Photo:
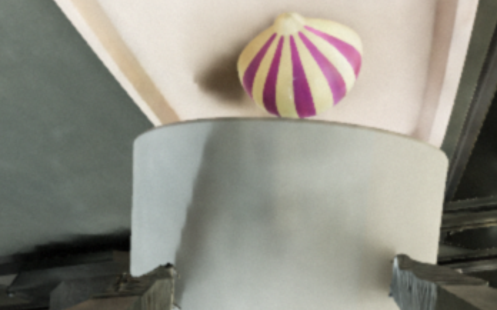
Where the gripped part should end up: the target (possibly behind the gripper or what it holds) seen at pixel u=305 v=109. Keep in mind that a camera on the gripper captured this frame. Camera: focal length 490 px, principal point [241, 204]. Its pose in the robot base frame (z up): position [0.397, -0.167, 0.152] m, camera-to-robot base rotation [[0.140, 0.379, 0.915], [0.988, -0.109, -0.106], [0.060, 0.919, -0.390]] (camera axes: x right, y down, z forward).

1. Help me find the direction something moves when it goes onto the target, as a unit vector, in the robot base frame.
[0.00, 0.00, -1.00]

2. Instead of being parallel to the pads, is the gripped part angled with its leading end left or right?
right

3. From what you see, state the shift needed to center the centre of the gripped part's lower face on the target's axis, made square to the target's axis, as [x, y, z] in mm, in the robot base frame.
[1.4, 10.4, 0.0]

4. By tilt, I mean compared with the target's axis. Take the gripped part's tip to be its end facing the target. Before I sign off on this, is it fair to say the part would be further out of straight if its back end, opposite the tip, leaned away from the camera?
Yes

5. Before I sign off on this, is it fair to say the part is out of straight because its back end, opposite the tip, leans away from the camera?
Yes

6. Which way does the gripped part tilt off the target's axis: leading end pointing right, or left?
right

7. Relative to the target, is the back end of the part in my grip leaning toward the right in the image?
No

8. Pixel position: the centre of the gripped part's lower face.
[286, 157]

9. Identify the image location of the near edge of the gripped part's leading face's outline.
[265, 111]

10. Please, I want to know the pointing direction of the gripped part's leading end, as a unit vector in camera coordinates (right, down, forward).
[0.08, -0.99, 0.12]

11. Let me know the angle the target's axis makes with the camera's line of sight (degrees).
57

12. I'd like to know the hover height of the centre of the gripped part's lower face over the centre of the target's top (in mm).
23.1

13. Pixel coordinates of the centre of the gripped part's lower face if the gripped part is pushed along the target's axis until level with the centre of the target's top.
[281, 111]

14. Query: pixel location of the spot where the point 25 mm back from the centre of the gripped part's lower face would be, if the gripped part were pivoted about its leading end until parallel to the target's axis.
[292, 213]

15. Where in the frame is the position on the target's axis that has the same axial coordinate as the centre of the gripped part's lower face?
[311, 156]
